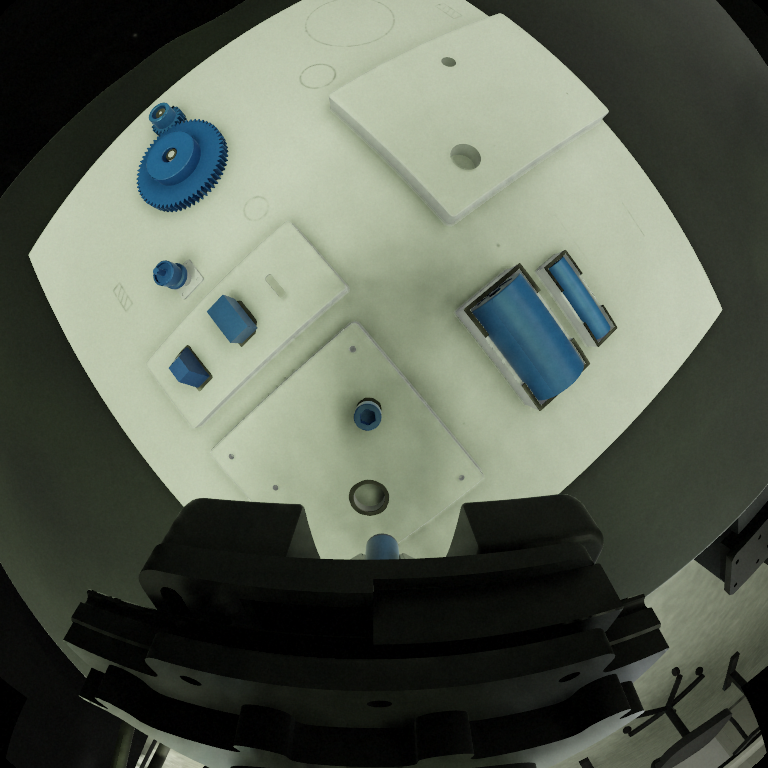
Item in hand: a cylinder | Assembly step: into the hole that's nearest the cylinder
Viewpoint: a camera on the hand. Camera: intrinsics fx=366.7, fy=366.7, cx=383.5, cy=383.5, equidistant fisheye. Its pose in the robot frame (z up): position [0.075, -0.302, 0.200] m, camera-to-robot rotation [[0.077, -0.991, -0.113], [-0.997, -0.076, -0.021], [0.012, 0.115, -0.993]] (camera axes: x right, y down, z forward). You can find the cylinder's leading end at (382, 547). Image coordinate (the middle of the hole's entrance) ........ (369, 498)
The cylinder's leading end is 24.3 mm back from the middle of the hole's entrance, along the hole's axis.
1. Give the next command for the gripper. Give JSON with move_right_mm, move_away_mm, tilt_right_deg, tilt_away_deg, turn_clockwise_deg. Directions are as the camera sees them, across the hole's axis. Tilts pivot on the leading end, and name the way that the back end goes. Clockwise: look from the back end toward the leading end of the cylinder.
{"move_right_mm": -7.2, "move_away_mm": -16.6, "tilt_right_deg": 0, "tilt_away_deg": 5, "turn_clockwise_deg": 0}
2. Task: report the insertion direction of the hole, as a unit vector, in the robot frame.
[0.00, 0.00, -1.00]
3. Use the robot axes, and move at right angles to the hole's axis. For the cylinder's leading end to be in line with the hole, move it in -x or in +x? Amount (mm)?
+x, 16.2 mm
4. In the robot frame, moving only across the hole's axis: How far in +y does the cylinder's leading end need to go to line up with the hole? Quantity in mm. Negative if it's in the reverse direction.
8.0
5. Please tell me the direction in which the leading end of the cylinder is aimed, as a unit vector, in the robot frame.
[-0.09, -0.01, -1.00]
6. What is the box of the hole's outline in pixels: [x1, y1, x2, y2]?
[353, 483, 385, 512]
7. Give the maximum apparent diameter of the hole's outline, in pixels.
31 px
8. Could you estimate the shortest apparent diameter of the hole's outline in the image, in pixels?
28 px
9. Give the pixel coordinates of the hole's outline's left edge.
(353, 497)
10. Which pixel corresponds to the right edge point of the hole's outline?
(385, 498)
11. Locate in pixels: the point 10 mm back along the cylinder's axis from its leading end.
(382, 556)
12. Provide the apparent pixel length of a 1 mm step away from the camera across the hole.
1.6
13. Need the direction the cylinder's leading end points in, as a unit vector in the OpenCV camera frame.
[-0.01, -0.02, 1.00]
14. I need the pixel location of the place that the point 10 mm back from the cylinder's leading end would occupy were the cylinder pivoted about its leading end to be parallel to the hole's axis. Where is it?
(382, 558)
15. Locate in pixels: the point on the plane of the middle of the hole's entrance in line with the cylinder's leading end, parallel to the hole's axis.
(381, 524)
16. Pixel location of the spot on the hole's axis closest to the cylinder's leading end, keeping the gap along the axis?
(368, 518)
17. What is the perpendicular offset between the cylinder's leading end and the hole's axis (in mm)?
18.1 mm
